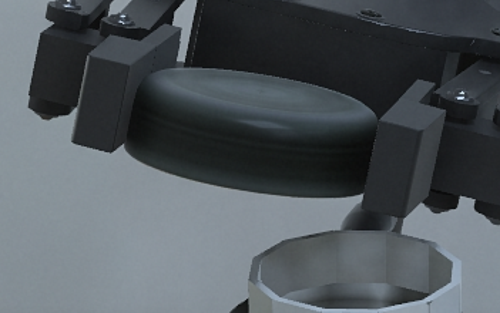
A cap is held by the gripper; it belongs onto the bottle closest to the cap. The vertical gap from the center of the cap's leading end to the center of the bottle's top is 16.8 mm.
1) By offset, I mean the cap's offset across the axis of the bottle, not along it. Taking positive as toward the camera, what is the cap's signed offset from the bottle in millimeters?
-4 mm

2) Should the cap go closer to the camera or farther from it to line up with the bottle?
Closer

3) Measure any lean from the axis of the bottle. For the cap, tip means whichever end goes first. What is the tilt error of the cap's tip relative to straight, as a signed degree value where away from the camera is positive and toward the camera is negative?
-11°

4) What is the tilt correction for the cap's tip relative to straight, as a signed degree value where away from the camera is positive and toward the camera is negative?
+11°

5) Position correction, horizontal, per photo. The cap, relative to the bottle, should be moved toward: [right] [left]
Right

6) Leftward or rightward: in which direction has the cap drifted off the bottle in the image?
Leftward

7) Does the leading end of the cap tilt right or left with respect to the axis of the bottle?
Left

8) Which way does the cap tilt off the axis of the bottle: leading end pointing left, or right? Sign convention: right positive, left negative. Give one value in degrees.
-10

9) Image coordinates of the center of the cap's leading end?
(248, 167)

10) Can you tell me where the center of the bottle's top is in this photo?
(355, 270)

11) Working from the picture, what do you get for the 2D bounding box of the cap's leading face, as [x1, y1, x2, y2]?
[123, 137, 372, 199]

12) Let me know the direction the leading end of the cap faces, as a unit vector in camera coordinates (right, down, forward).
[-0.16, 0.98, 0.14]

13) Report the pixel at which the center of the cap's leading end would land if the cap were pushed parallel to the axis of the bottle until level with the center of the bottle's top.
(249, 262)

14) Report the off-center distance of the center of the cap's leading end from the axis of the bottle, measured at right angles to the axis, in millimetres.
18 mm
